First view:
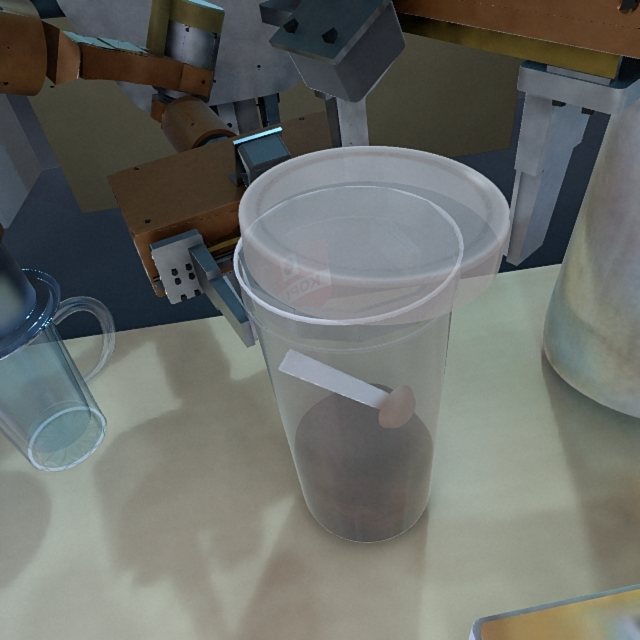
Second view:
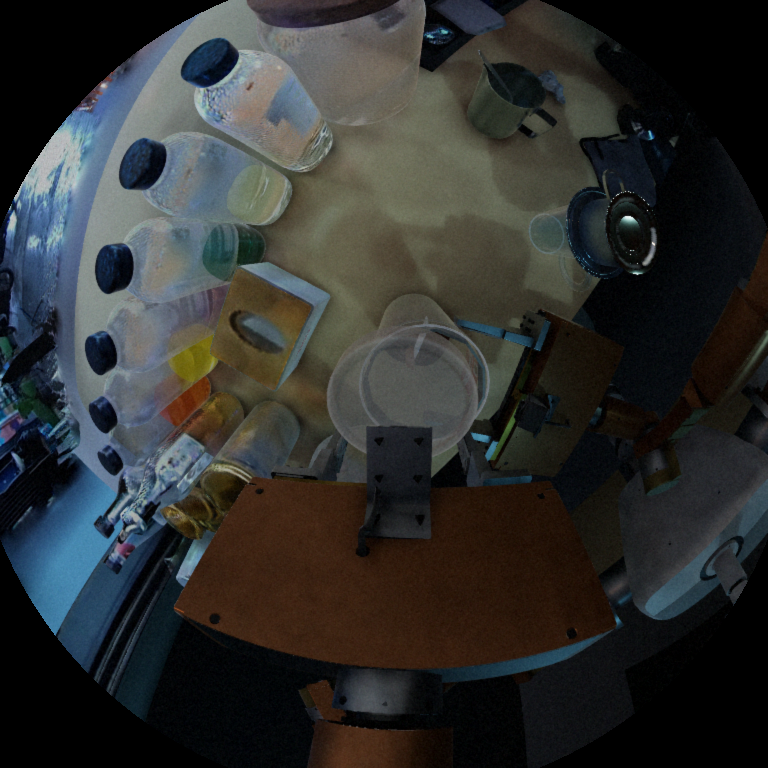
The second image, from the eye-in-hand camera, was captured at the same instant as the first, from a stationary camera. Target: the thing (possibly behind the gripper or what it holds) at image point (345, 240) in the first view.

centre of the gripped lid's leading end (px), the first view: [370, 240]
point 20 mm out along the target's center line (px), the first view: [341, 198]
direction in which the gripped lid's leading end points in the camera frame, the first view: [0.02, 0.75, 0.66]
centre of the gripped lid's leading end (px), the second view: [402, 394]
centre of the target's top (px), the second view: [425, 390]
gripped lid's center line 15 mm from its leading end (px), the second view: [402, 406]
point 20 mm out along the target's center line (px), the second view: [428, 404]
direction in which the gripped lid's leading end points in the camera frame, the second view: [0.08, -0.51, 0.86]
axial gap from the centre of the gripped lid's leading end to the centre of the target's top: 8 mm
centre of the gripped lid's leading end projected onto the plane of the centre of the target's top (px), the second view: [402, 388]
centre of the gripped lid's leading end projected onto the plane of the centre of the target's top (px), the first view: [371, 257]
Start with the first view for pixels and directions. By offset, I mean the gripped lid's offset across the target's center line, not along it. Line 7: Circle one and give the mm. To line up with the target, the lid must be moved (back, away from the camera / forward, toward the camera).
Back, away from the camera, 13 mm
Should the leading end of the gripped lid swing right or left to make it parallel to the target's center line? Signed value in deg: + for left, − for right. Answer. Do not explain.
-4.7
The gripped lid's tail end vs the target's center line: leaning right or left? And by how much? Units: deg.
right, 4.7°
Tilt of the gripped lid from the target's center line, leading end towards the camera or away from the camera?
towards
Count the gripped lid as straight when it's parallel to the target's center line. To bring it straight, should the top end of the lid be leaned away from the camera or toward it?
Lean it 1.7 degrees toward the camera.
